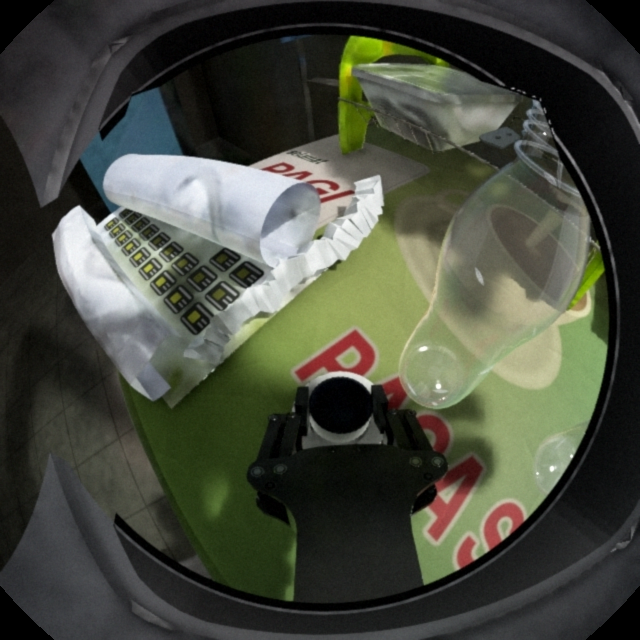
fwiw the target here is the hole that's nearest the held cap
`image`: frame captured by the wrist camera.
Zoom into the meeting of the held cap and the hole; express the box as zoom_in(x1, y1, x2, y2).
zoom_in(270, 300, 410, 440)
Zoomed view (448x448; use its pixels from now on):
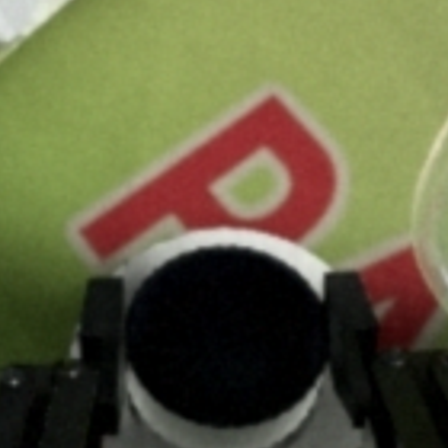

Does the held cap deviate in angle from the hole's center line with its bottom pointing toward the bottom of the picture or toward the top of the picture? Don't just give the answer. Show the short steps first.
Bottom at (222, 369)
10 mm back along its center line: (225, 350)
If it were straight, that would be at (222, 359)
The difference has a component of 9.0 px toward the top of the picture
At about 4.79 px/mm, that's 9.0 / 4.79 = 1.9 mm
Its tail end leans asin(1.9 / 10) = 11° that way, so its bottom points toward the bottom of the picture
So: Down
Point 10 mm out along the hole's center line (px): (223, 361)
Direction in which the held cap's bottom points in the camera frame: [0.01, 0.68, 0.74]
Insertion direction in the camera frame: [0.06, 0.53, 0.85]

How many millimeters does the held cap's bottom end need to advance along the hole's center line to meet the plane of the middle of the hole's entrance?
Can't tell exactly when looking along the axis: about 0 to 17 mm. A look from the side would settle it.
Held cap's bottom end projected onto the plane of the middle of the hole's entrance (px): (222, 375)
